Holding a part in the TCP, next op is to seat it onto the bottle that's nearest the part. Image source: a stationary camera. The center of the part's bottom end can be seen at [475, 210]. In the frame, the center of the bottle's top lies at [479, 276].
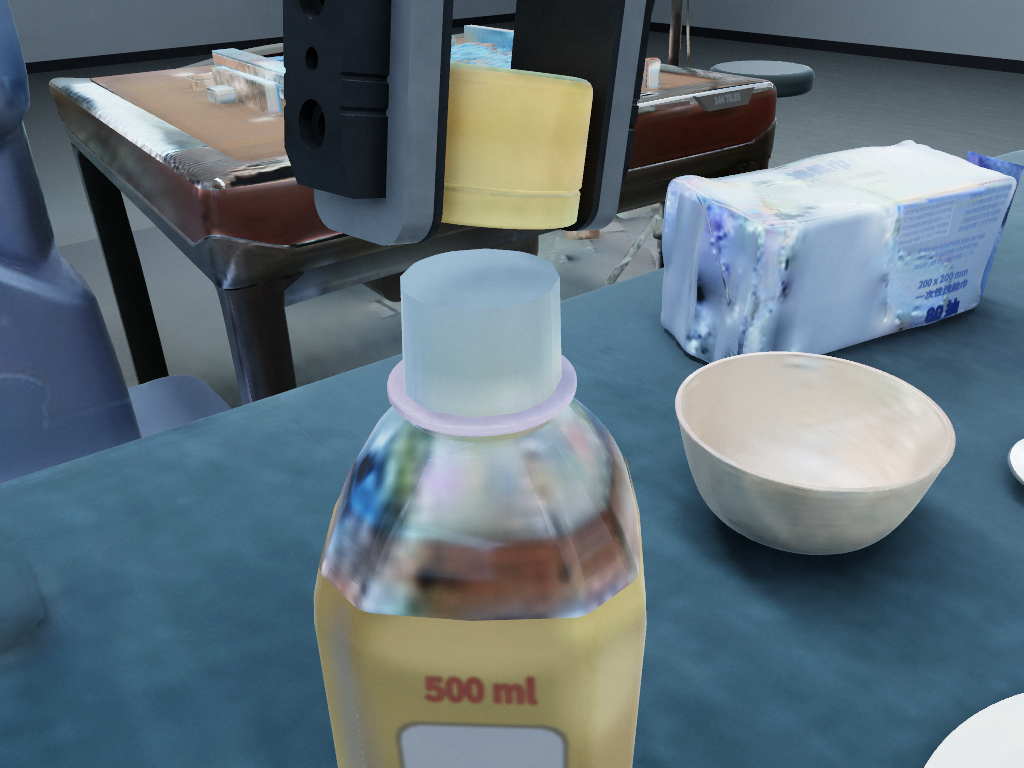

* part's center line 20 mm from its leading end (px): [487, 76]
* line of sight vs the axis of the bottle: 68°
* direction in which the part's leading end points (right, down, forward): [-0.10, 0.94, 0.33]
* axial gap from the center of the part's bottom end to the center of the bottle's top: 12.5 mm
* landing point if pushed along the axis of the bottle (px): [478, 284]
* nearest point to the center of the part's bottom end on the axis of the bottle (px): [476, 204]
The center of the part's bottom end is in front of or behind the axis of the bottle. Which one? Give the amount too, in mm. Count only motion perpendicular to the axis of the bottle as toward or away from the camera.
in front, 3.5 mm
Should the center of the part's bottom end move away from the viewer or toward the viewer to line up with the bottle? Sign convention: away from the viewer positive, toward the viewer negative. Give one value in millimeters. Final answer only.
+3.5
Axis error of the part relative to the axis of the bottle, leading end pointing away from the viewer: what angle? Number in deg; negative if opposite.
-10
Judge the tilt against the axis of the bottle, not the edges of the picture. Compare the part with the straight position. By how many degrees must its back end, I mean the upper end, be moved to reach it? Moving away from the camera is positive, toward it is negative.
-10°
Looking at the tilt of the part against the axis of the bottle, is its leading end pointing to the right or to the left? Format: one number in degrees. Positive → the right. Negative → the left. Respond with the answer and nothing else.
-8
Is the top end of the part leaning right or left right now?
Right
